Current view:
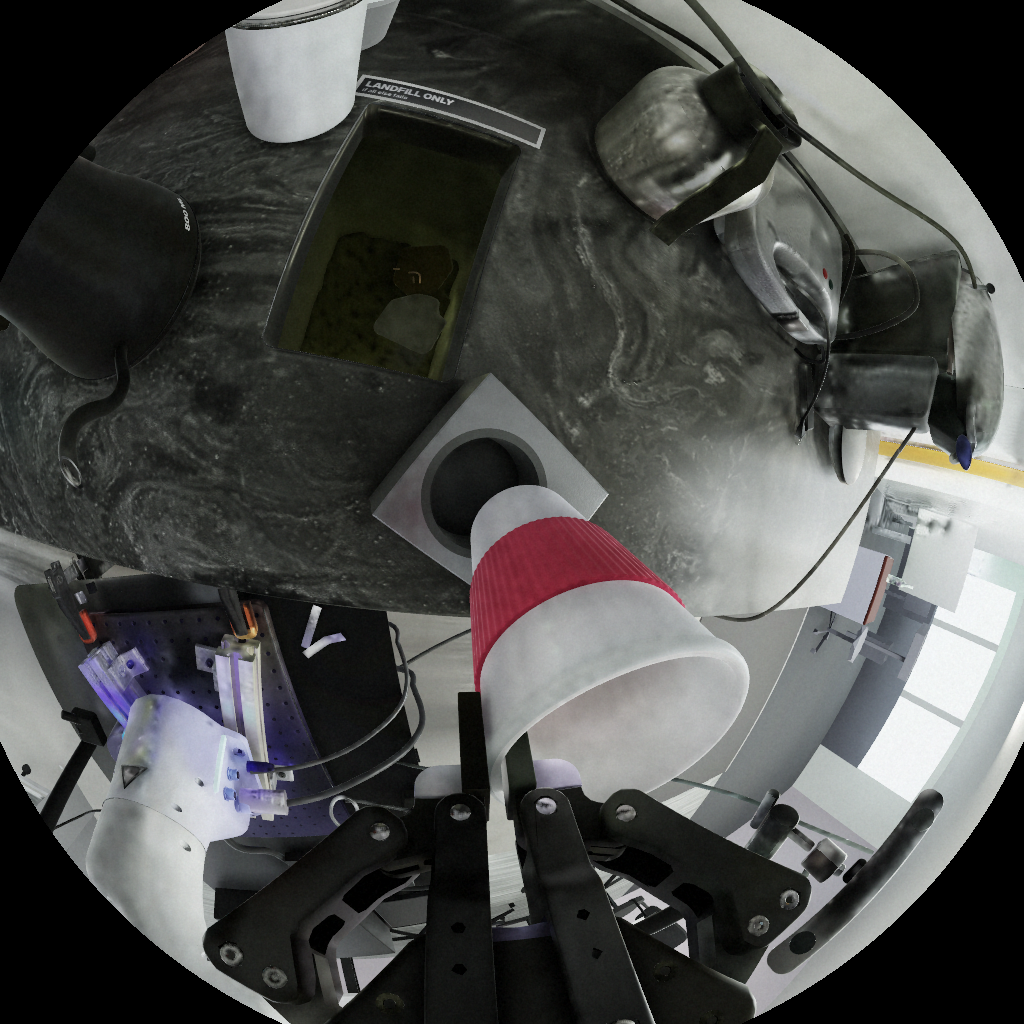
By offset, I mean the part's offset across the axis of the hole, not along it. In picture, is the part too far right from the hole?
Yes
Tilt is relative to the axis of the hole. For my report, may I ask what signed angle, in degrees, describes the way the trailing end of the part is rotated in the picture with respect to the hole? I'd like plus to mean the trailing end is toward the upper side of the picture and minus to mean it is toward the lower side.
-8°
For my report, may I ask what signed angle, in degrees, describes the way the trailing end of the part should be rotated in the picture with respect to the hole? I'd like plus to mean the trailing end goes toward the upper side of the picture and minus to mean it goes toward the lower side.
+8°
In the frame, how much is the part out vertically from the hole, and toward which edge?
25 mm, toward the bottom edge
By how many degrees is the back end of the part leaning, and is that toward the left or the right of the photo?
11°, toward the left.
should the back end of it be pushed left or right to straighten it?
right
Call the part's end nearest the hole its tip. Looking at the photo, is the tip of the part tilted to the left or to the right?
To the right.
